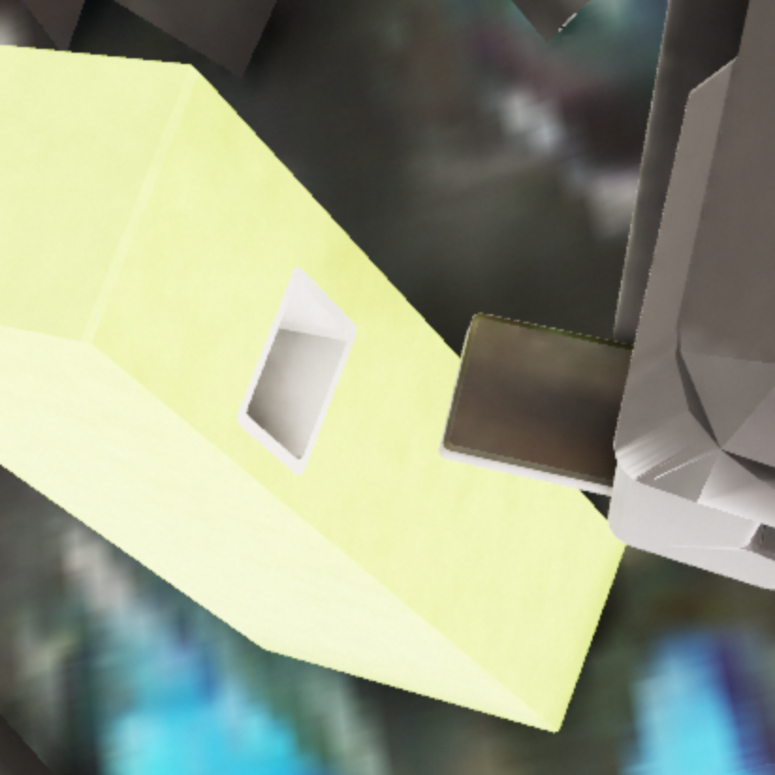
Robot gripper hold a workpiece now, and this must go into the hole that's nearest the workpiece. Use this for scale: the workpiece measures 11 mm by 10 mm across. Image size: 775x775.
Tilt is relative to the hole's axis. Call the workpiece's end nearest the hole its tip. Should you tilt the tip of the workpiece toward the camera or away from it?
away
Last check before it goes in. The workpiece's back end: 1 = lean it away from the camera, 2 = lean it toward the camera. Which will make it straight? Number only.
2
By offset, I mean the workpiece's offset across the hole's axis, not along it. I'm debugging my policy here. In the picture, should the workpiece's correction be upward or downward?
Downward
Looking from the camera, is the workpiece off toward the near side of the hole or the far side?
Near side
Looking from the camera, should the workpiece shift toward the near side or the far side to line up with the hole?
Far side
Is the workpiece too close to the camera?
Yes.
